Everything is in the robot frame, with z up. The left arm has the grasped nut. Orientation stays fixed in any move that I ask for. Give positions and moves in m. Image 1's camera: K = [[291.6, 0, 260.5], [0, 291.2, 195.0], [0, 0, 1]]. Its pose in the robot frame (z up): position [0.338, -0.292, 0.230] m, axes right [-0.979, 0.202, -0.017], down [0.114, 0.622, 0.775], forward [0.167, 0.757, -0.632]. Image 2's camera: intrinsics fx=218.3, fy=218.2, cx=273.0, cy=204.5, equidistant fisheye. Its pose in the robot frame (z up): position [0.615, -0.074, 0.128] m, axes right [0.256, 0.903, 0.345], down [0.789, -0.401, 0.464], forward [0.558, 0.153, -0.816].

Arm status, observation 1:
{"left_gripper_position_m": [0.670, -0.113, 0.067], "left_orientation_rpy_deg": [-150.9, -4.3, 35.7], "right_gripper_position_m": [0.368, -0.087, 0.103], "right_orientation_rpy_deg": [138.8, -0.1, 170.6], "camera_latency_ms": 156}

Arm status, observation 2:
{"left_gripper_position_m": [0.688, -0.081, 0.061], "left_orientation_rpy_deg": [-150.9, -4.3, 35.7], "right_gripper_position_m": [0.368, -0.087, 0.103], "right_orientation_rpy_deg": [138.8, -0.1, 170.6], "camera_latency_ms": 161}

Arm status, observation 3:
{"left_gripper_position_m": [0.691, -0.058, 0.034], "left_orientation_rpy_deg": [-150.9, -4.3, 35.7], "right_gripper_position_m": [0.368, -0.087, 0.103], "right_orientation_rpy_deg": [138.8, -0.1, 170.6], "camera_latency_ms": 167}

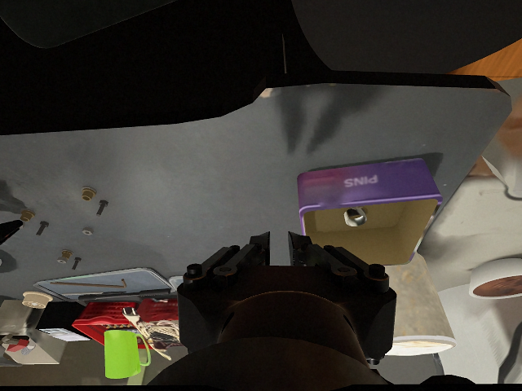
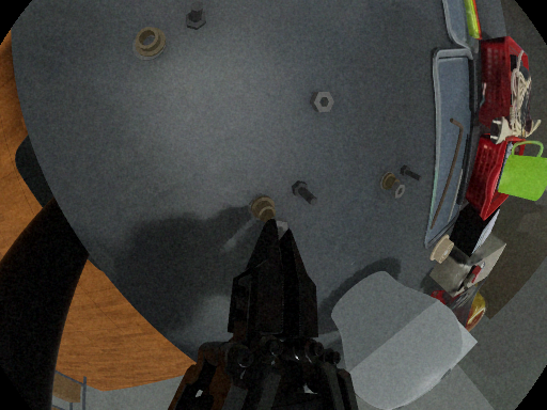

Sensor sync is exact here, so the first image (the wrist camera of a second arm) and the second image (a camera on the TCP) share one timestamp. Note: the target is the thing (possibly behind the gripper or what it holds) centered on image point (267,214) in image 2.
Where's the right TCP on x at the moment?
0.368 m
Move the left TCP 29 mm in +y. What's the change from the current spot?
[0.000, 0.029, 0.000]
